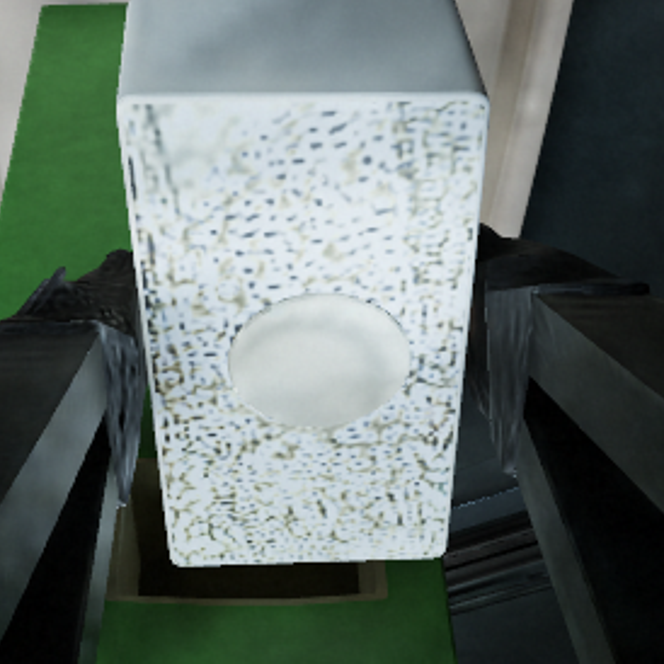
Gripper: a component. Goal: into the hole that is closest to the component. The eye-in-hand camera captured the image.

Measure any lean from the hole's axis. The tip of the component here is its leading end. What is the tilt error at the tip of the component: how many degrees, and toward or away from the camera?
6° toward the camera
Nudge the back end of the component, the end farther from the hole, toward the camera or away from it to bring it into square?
Toward the camera
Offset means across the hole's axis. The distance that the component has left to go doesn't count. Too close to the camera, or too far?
Too close.
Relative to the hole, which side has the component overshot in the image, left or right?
Right
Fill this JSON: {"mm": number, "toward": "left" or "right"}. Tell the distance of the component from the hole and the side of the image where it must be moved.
{"mm": 8, "toward": "left"}
